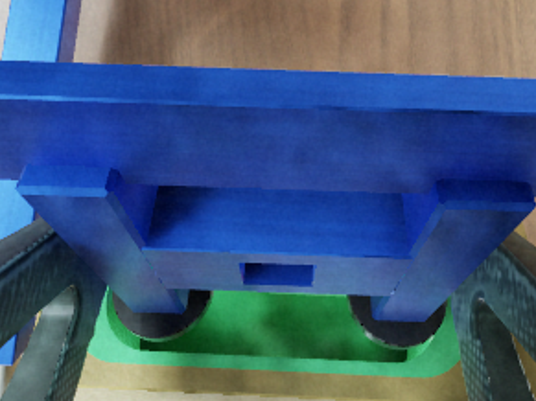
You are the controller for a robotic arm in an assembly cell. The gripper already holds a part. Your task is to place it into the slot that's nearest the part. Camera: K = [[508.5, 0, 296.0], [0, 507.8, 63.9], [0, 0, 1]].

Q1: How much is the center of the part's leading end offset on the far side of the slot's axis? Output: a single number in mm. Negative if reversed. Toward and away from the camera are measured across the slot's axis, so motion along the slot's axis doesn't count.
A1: 0
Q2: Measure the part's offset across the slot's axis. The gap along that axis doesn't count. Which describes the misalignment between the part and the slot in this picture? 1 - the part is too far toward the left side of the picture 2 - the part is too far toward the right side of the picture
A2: 2
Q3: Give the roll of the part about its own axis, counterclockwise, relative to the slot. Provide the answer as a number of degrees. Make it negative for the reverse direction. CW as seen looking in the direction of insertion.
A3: 1
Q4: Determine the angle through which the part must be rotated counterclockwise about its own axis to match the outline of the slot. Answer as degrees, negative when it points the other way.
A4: -1
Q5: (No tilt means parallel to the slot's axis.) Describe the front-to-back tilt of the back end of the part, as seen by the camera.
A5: Leaning toward the camera
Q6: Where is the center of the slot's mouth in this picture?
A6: (272, 296)
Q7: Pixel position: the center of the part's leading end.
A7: (280, 291)
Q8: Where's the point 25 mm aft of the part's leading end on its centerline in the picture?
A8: (279, 256)
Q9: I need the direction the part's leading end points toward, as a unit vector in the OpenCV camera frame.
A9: [-0.02, 0.62, 0.78]
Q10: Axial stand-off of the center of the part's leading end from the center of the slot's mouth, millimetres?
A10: 4 mm
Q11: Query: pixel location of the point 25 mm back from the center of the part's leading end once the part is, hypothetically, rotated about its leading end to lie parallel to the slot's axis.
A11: (280, 248)
